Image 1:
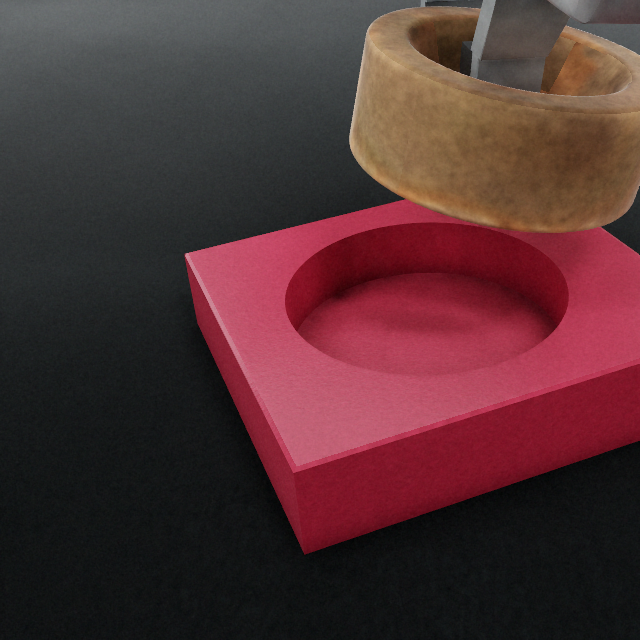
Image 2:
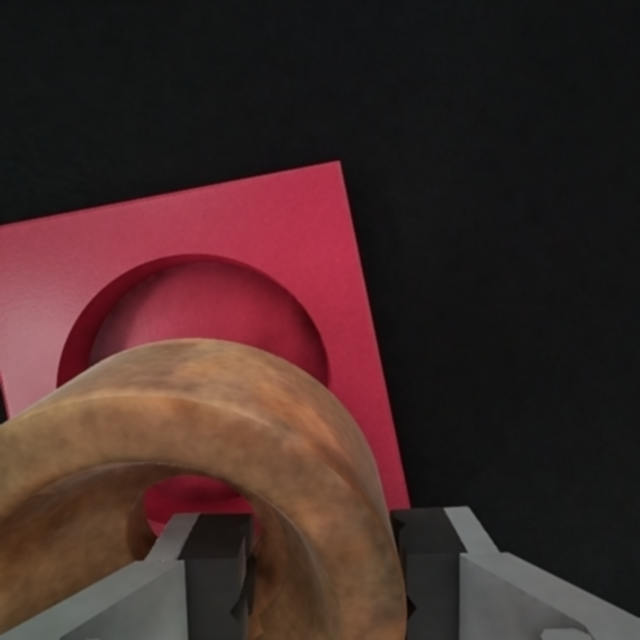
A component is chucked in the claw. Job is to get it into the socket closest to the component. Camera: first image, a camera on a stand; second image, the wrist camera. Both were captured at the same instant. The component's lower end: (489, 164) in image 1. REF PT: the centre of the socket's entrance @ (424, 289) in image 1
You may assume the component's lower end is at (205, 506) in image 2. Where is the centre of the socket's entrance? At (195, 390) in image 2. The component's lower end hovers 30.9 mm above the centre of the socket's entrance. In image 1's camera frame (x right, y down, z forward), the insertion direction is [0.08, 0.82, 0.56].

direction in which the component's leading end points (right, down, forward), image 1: [-0.13, 0.82, 0.56]
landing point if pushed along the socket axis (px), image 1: (486, 262)
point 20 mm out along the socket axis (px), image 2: (176, 402)
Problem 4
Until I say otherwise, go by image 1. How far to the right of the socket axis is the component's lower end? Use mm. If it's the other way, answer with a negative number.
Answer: +17.8
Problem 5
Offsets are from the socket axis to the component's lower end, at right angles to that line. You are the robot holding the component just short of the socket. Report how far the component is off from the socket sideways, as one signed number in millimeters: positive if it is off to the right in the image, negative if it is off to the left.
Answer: +17.8 mm
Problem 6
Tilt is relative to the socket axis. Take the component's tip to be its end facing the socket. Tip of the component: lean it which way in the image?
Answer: Right
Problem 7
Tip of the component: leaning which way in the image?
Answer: Left
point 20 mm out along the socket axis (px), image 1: (422, 226)
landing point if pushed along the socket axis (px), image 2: (228, 463)
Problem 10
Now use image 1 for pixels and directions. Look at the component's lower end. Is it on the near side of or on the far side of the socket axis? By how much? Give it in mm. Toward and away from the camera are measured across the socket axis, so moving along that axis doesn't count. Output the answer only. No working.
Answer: 14.7 mm to the far side
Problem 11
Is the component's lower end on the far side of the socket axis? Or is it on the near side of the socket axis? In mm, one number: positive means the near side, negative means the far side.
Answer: -14.7
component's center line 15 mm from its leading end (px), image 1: (502, 112)
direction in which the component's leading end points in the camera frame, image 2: [0.00, -0.21, 0.98]
